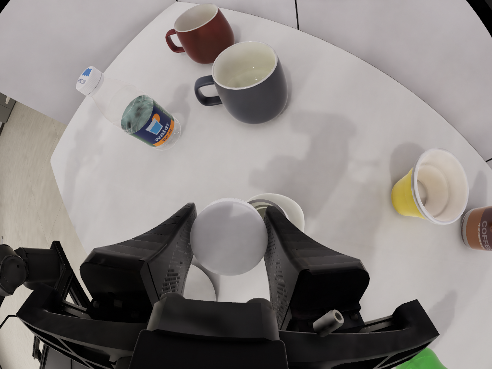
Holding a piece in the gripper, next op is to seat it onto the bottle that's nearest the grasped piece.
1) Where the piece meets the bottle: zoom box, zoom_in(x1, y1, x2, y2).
zoom_in(120, 120, 320, 320)
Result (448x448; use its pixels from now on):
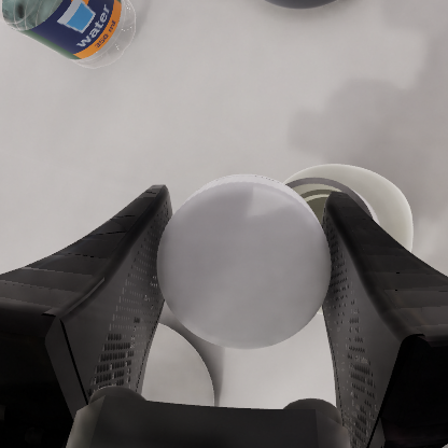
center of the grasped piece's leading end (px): [245, 251]
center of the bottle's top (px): [312, 241]
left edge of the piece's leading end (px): [168, 254]
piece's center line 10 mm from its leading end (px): [244, 262]
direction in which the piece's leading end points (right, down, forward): [-0.05, -0.01, 1.00]
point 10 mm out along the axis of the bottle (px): [305, 241]
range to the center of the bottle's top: 12.5 cm
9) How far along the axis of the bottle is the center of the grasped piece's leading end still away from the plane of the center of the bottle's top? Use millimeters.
Unclear when looking along the axis: roughly 5 to 18 mm. A side view would settle it.
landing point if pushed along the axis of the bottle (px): [256, 251]
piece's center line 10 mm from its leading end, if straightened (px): [231, 253]
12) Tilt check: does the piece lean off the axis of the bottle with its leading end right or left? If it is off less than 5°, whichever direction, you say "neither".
left
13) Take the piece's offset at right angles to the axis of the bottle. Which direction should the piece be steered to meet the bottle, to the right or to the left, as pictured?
It should be steered to the right.
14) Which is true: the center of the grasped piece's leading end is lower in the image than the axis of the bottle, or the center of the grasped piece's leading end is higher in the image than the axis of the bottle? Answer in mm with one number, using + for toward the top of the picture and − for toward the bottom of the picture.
-2.7
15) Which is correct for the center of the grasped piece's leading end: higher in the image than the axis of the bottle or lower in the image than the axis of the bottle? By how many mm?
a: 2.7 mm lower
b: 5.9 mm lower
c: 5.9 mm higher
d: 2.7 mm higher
a
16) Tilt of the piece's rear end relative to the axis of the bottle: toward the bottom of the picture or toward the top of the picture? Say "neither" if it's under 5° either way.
down
